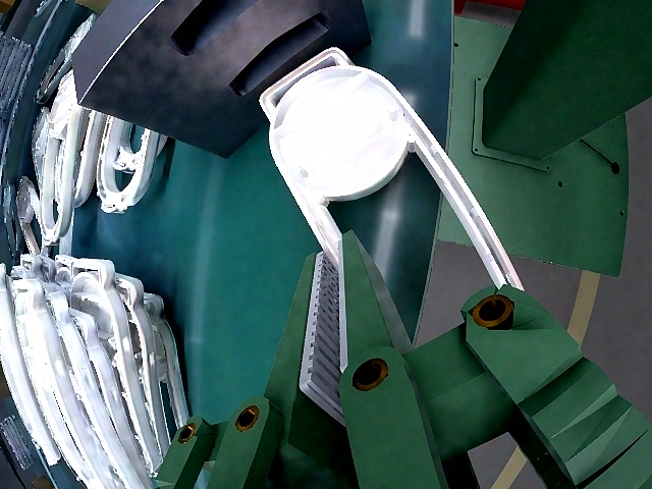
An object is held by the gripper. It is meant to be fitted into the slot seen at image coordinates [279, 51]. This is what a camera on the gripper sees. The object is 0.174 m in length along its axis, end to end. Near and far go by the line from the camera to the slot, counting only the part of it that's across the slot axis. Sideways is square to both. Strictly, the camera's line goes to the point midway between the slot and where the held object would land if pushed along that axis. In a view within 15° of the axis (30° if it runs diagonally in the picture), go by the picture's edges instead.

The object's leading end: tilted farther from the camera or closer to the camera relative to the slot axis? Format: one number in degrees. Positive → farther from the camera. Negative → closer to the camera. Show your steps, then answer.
If it were straight, the object would be seen about 54° from end-on
It's seen about 50° from end-on
Its tail end leans 54 - 50 = 4° closer to the camera, so its leading end points farther from the camera
Answer: +4
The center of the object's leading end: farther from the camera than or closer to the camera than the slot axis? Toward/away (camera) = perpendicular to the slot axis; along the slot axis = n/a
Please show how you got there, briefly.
Leading end at (298, 74), slot at (279, 51)
Gap along the axis ≈ 7.3 mm
Pushed straight in, it lands at (291, 66)
Its miss has a component of 19.1 px farther from the camera
Scale that way ≈ 1.24 px/mm
Offset = 19.1 / 1.24 = 15.4 mm
Answer: farther
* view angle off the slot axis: 48 degrees
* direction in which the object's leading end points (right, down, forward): [-0.48, -0.86, 0.16]
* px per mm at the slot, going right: 2.1
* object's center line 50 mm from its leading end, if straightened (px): (359, 142)
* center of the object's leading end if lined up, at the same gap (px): (287, 59)
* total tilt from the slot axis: 6 degrees
